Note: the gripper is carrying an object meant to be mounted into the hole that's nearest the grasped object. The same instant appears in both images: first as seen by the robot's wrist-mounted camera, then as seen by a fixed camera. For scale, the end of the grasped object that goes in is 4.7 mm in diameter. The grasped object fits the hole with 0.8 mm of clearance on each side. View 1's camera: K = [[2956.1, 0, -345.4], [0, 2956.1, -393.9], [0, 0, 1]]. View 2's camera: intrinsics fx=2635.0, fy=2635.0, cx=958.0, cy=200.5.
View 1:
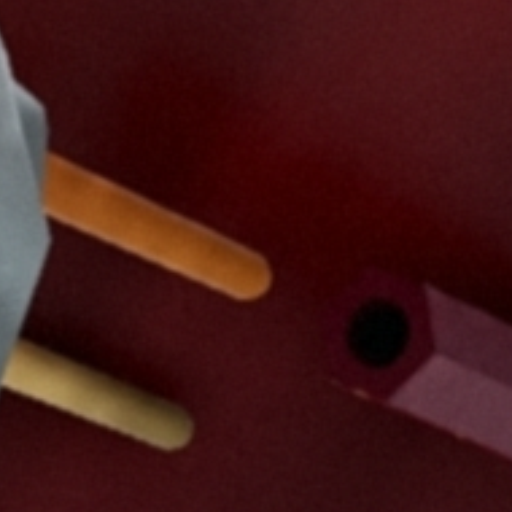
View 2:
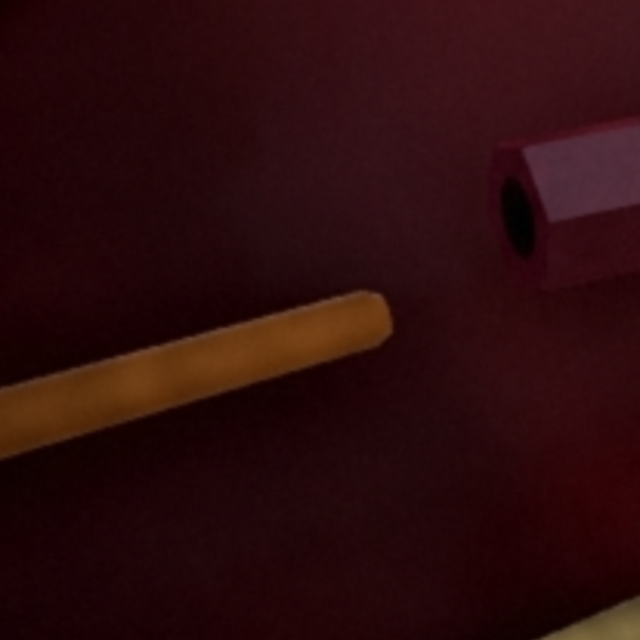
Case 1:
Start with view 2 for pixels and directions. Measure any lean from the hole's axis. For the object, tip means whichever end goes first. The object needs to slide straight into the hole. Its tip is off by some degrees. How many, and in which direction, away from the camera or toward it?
3.3 degrees, toward the camera.

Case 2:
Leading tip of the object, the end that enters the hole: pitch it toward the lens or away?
Away

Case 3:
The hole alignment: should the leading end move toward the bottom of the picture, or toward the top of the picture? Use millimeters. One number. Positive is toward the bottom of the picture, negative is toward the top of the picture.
-5

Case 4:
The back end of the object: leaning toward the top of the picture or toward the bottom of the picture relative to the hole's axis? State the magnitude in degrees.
3.4° down

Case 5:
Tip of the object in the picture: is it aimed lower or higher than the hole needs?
higher

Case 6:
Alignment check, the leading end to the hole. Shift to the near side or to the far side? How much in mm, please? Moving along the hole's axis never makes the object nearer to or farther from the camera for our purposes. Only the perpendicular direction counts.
4 mm to the near side

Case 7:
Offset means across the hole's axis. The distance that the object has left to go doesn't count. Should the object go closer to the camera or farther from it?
Closer
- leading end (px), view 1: (257, 279)
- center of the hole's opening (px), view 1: (377, 333)
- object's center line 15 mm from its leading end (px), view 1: (149, 230)
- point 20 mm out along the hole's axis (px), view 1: (252, 275)
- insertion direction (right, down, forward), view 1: [0.68, 0.40, 0.61]
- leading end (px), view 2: (384, 313)
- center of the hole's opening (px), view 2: (517, 217)
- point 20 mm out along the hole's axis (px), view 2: (259, 271)
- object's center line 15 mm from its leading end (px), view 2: (187, 370)
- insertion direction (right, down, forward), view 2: [0.84, -0.19, 0.50]
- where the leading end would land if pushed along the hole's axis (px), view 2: (511, 285)
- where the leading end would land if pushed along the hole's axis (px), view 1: (319, 308)
